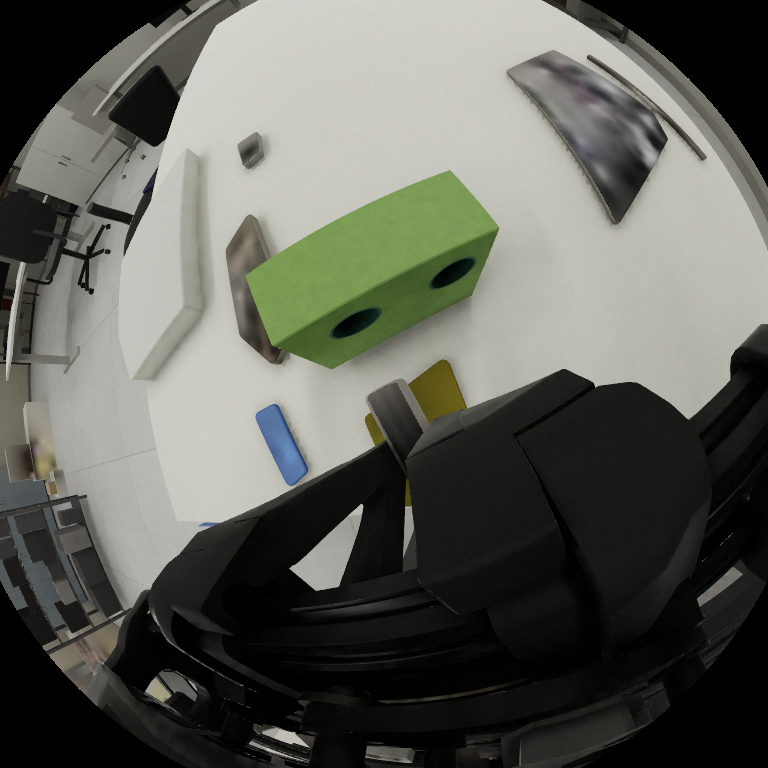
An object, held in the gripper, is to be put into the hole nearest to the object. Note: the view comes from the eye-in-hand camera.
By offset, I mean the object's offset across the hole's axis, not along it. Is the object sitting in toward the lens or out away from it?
in

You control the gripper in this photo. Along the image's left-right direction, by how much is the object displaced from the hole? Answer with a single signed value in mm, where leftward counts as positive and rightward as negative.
+2.0 mm

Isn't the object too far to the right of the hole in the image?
No

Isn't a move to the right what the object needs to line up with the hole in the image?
Yes
